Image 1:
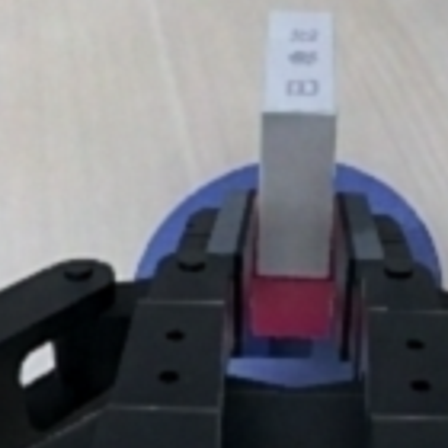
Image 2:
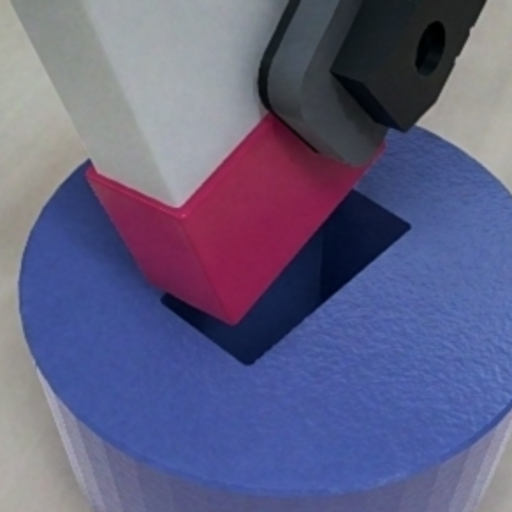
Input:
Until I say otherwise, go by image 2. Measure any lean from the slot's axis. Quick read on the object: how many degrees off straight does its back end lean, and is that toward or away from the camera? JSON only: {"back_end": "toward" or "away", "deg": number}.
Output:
{"back_end": "toward", "deg": 3}

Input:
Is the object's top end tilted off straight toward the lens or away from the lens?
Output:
Toward the lens, 3 degrees.

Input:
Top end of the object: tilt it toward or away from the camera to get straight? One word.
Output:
away

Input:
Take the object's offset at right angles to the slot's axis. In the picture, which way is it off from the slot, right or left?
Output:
left

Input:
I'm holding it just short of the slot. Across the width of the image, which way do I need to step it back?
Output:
To the right.

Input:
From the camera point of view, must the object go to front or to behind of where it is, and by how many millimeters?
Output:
To front, 3 mm

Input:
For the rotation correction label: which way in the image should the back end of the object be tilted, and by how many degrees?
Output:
Right, 15°

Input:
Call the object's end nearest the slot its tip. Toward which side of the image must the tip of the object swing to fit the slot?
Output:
Left

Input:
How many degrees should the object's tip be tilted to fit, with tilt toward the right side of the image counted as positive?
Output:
-15°

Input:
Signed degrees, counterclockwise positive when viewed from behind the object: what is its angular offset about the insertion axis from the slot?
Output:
+4
